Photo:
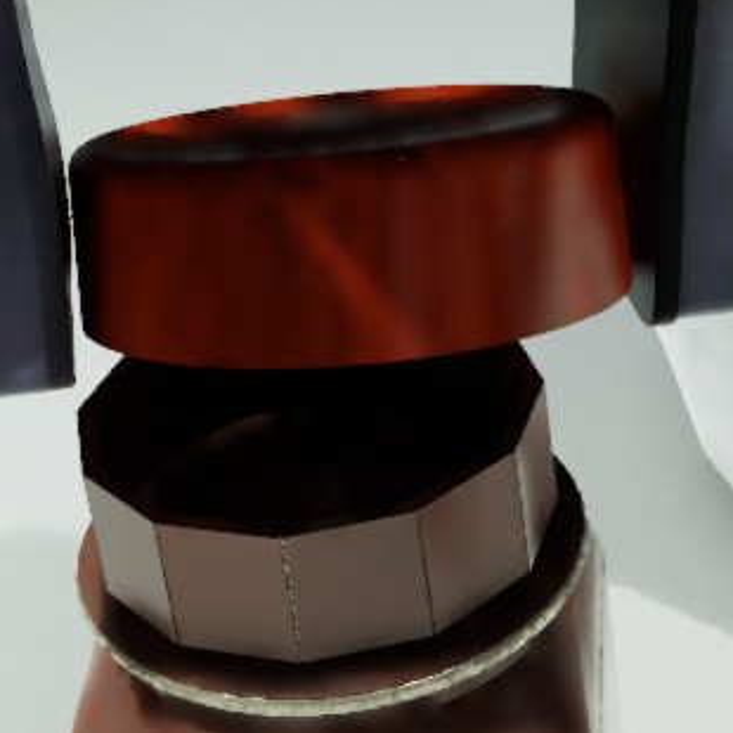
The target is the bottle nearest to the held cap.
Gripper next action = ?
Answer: Swing the held cap's tail end 4° left and 13° closer to the camera, pivoting on its bottom. Shift the held cap 5.2 mm left and 2.8 mm closer to the camera. Then push it straight on.
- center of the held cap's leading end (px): [351, 296]
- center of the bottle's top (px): [302, 394]
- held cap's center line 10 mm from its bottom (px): [340, 174]
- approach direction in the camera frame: [0.18, 0.94, 0.30]
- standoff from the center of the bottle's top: 6.6 mm
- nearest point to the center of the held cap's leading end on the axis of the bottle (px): [290, 321]
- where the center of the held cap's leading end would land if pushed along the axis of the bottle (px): [363, 367]
